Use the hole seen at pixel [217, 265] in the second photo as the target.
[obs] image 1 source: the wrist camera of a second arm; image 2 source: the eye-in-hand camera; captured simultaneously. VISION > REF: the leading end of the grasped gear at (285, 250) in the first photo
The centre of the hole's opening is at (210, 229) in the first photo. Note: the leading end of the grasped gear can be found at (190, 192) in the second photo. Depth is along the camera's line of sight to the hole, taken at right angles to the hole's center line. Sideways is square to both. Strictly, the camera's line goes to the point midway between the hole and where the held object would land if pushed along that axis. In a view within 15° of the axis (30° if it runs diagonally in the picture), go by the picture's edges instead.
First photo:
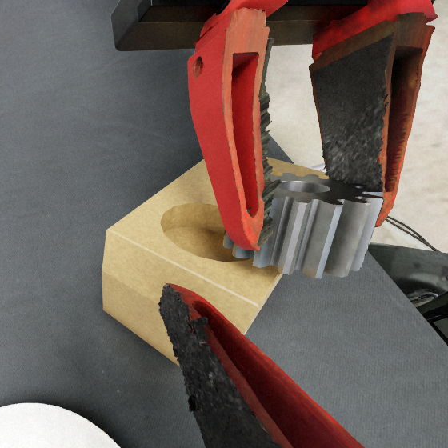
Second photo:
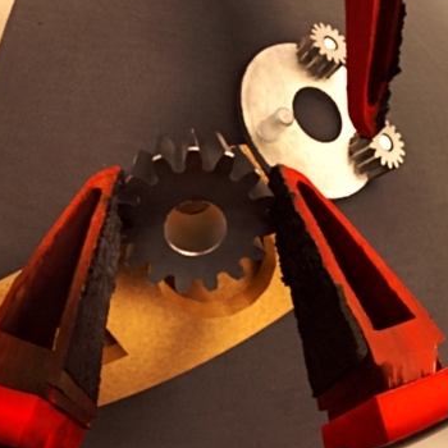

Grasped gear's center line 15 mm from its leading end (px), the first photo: (294, 213)
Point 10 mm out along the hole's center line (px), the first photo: (217, 210)
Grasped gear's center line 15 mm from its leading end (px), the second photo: (193, 212)
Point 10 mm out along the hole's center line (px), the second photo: (221, 274)
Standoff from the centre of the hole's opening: 9 mm
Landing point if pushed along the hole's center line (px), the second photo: (188, 190)
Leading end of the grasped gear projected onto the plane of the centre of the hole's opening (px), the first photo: (276, 266)

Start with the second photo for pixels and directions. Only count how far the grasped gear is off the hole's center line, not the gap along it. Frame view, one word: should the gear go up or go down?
down

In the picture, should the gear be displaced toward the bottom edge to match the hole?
Yes

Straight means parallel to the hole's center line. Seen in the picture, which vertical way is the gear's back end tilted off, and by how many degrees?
Down, 15°

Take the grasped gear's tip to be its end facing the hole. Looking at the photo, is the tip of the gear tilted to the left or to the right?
To the right.

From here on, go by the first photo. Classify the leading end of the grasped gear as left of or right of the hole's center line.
Right
